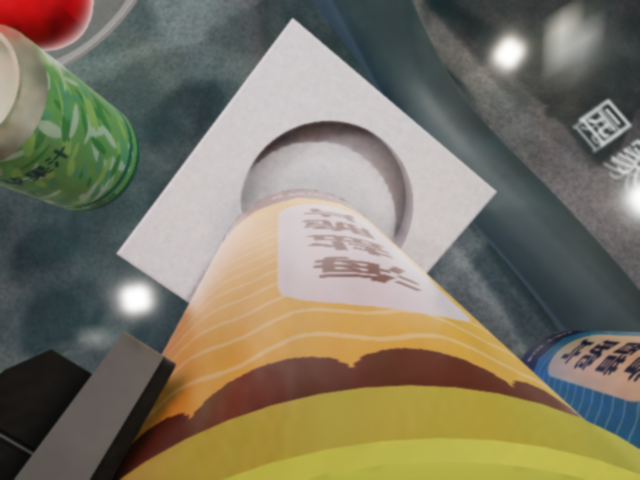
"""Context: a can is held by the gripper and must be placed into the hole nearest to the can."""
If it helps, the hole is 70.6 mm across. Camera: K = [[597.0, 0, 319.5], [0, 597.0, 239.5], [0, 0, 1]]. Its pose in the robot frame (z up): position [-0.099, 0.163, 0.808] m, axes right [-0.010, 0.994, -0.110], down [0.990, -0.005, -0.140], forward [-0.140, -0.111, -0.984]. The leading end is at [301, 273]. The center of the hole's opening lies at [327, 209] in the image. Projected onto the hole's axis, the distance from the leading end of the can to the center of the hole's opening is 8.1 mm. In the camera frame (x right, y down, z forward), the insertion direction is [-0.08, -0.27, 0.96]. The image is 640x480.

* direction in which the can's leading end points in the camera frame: [-0.07, -0.17, 0.98]
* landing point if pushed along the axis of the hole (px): [300, 267]
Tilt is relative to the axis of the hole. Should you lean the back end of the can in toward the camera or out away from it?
away
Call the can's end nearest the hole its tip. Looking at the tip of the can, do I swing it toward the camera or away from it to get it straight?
Toward
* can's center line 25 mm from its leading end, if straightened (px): [305, 295]
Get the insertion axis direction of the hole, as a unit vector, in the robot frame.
[-0.40, -0.19, -0.90]
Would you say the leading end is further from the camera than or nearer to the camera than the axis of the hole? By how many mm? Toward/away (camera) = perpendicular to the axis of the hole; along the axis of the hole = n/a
further, 20.6 mm
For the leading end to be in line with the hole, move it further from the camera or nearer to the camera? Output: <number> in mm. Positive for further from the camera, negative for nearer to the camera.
-20.6
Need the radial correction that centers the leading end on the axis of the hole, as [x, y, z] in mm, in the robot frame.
[-22.6, 11.7, 7.6]
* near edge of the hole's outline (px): [304, 123]
